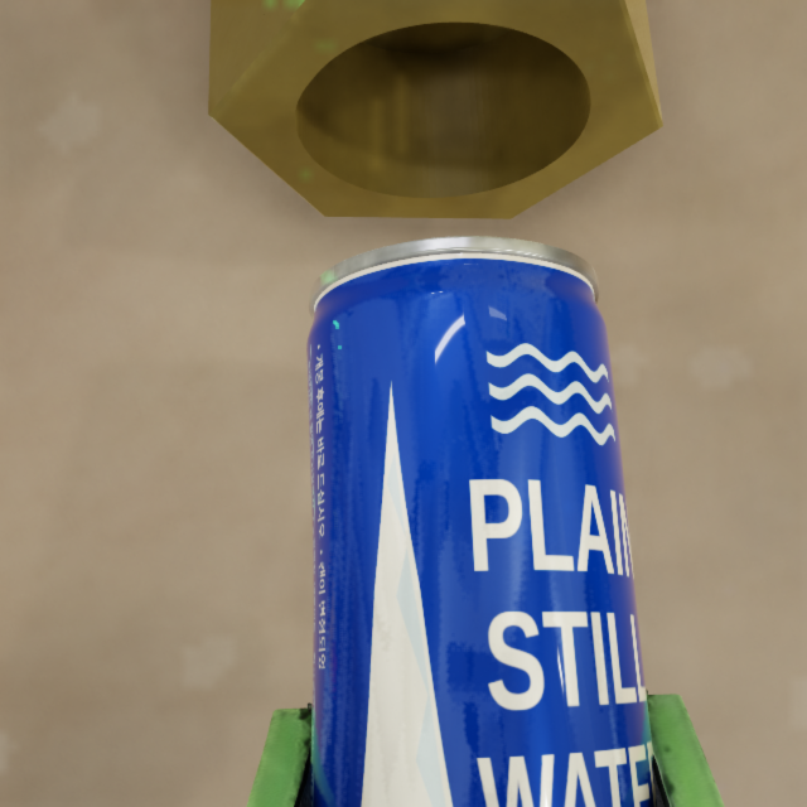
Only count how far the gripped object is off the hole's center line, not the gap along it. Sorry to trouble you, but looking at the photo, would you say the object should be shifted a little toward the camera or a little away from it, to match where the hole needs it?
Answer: toward
